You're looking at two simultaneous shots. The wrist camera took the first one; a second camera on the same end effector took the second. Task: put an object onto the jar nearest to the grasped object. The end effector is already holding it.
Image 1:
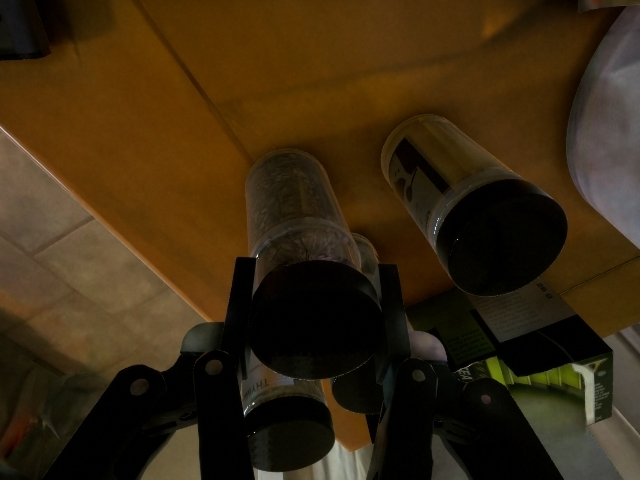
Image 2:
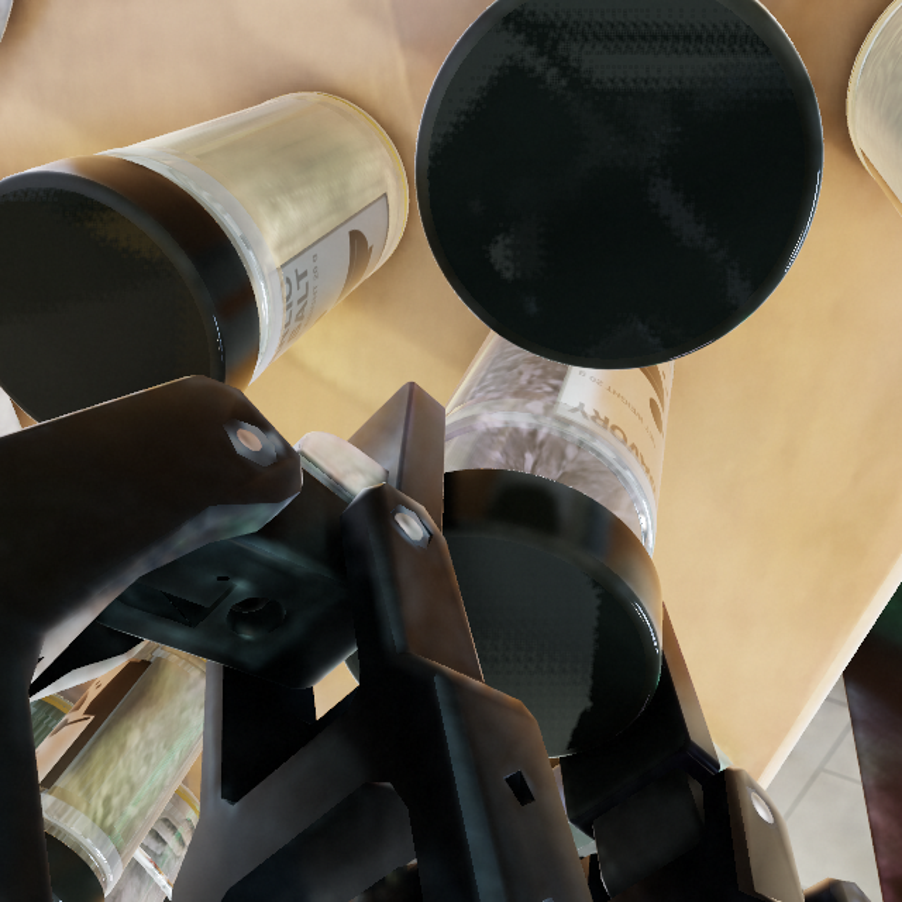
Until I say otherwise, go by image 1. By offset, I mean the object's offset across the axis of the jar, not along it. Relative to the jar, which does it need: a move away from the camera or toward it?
toward

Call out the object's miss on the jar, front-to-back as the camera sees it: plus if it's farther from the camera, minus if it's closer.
+2.4 mm

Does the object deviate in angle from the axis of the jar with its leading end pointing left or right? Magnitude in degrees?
5 degrees right

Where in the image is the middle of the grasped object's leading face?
(314, 311)

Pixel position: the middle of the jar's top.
(306, 274)

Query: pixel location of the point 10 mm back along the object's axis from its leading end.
(316, 332)

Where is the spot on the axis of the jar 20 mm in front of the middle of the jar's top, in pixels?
(314, 310)

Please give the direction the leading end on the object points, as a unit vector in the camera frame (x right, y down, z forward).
[-0.08, -0.55, 0.83]

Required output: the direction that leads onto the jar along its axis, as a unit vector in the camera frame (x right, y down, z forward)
[-0.17, -0.56, 0.81]

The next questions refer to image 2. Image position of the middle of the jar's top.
(518, 533)

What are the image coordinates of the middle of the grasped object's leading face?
(503, 593)

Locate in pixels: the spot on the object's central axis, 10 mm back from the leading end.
(491, 644)

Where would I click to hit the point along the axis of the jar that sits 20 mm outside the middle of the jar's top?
(491, 611)

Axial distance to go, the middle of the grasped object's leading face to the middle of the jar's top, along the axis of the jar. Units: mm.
18.0 mm

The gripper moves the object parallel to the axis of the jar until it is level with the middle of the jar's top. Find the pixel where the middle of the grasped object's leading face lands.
(527, 524)

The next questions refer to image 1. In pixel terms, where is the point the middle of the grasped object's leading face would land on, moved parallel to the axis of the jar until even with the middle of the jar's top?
(307, 278)

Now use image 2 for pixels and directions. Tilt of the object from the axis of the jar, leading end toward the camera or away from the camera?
toward

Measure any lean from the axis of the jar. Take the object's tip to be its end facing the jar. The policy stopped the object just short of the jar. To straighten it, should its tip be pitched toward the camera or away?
Its tip should be pitched away from the camera.
